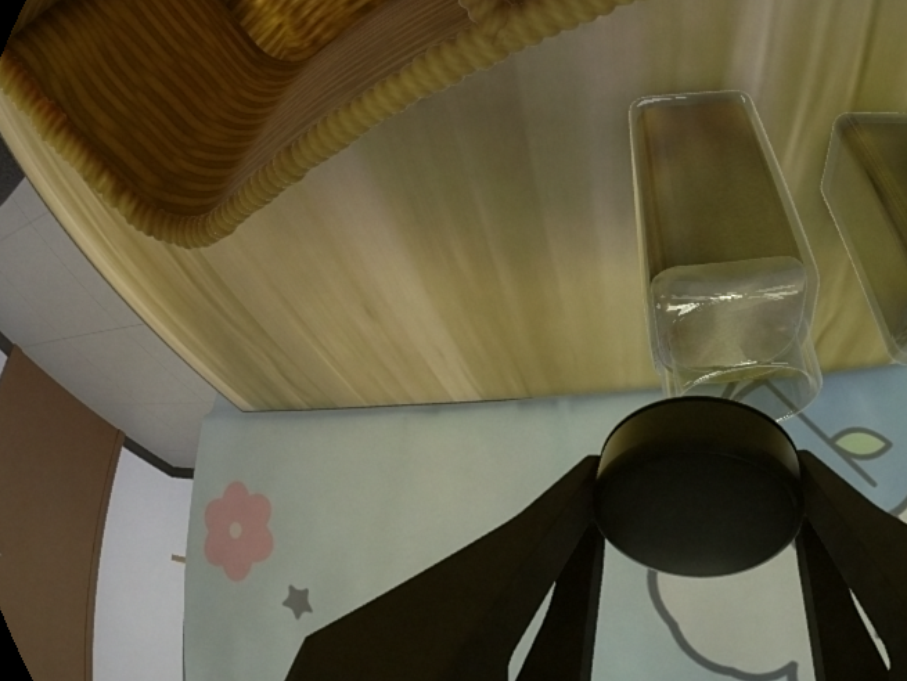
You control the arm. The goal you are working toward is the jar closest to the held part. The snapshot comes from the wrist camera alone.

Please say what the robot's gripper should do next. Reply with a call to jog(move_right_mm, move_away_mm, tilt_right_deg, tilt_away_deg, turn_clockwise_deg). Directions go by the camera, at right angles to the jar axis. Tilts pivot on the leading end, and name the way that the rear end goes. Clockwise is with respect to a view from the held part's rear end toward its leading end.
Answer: jog(13.0, 2.3, 6, 29, 0)

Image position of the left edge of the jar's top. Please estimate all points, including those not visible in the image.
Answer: (666, 417)

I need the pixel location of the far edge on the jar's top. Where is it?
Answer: (747, 433)

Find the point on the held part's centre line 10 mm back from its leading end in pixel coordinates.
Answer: (698, 509)

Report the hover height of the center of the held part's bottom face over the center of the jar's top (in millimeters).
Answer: 16 mm

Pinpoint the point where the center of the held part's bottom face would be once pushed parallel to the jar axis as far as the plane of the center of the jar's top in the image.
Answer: (690, 409)
